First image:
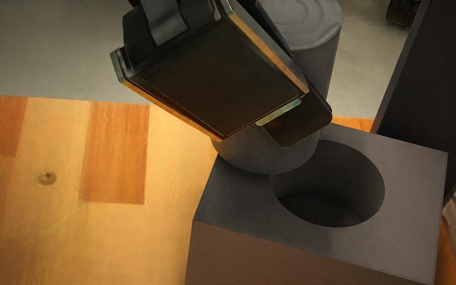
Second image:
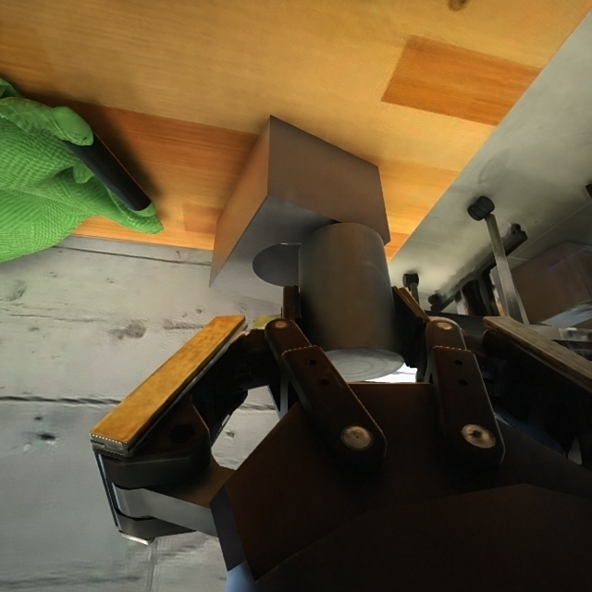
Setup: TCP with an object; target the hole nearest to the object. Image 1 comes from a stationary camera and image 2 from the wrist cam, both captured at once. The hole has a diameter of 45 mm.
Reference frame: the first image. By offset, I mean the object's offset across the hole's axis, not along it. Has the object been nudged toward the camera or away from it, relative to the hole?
Away from it
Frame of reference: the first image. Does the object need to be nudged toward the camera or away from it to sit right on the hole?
Toward it
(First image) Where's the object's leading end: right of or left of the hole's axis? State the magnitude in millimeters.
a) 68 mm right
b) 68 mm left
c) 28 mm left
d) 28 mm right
c
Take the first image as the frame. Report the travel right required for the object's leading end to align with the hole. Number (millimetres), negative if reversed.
28
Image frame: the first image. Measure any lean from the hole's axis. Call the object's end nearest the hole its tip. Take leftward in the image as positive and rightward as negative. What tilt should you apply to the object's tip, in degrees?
2°
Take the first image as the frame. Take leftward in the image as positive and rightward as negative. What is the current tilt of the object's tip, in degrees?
-2°
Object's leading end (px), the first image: (263, 134)
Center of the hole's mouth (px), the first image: (327, 181)
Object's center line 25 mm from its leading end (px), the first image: (270, 87)
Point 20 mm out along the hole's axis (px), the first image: (337, 145)
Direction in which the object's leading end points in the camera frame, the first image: [-0.07, 0.69, 0.72]
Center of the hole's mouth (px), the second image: (292, 267)
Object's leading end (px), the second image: (340, 251)
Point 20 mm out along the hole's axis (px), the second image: (292, 298)
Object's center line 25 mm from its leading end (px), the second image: (344, 293)
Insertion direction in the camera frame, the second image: [-0.01, -0.88, 0.48]
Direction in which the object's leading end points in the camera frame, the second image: [-0.01, -0.86, 0.51]
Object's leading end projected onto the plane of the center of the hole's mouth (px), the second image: (340, 245)
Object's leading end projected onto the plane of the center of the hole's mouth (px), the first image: (262, 140)
